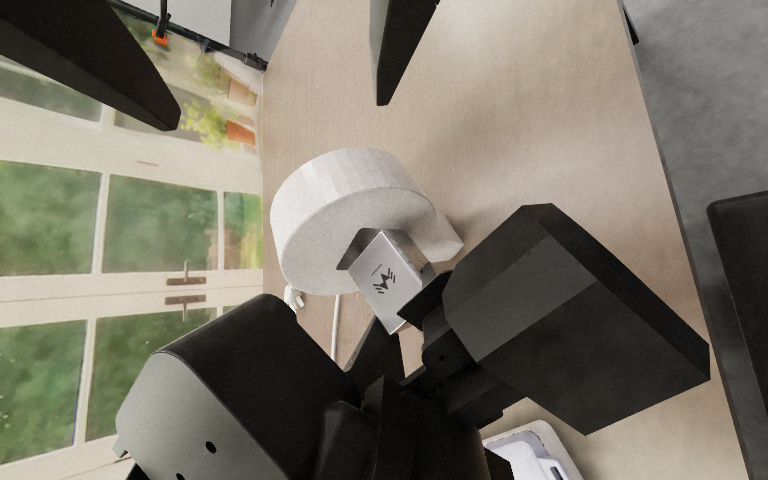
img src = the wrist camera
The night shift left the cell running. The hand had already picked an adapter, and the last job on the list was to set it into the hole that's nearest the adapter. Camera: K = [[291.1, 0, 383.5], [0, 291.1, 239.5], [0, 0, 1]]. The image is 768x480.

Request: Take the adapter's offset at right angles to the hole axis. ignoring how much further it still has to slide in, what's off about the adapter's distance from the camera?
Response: it's too close

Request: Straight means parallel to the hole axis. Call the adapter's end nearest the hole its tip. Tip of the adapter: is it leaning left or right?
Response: Left.

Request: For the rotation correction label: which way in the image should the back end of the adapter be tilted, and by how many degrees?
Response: Left, 10°

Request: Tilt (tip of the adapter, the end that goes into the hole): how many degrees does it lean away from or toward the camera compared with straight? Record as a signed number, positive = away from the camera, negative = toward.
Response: -10°

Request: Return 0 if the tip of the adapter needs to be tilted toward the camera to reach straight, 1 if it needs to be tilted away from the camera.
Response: 1

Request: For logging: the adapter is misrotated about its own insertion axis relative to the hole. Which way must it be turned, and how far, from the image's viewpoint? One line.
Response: counterclockwise 12 degrees

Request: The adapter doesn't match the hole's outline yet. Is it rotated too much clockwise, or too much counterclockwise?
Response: It's rotated too much clockwise.

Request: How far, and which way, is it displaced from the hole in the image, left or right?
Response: 7.1 mm right

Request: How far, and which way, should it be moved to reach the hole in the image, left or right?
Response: 7.1 mm left

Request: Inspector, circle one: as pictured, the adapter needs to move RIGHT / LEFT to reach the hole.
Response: Left
